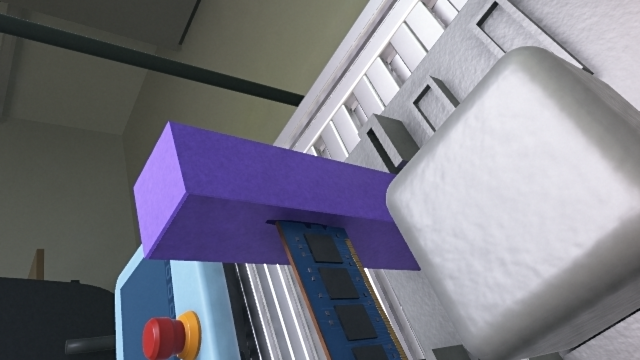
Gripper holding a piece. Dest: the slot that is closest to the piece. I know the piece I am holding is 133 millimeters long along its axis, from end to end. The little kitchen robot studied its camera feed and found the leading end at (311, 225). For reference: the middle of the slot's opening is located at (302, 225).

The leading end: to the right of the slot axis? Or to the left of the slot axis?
right
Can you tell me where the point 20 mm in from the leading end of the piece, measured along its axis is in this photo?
(332, 274)
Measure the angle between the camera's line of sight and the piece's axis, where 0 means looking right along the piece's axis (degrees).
59
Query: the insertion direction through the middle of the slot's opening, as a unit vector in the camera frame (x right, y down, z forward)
[-0.35, -0.73, 0.59]
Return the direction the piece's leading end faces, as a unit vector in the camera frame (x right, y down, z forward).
[-0.35, -0.73, 0.59]
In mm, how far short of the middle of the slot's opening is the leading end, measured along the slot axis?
1.4 mm
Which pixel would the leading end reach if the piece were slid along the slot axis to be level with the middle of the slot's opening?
(310, 222)
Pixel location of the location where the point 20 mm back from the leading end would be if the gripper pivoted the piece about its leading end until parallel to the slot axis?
(332, 274)
